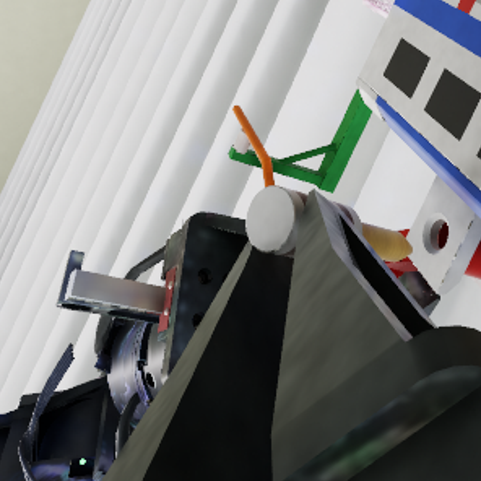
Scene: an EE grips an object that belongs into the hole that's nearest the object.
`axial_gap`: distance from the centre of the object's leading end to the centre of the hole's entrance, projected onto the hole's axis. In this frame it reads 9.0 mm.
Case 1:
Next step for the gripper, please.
Tilt the object's rear end 23° away from the viewer, pivoting on its leading end. Move the object 6.3 mm toward the top of the picture and 0.6 mm away from the viewer. Then slide it straight in.

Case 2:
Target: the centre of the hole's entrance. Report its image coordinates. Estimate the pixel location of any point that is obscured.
(435, 233)

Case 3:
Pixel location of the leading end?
(407, 249)

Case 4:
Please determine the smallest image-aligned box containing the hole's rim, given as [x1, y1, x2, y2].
[424, 216, 447, 252]

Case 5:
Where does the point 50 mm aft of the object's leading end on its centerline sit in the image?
(305, 226)

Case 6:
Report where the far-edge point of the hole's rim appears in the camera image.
(424, 230)

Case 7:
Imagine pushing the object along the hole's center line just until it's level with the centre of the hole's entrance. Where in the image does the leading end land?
(432, 257)

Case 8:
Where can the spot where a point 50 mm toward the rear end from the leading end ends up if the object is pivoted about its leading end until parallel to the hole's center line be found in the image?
(256, 203)
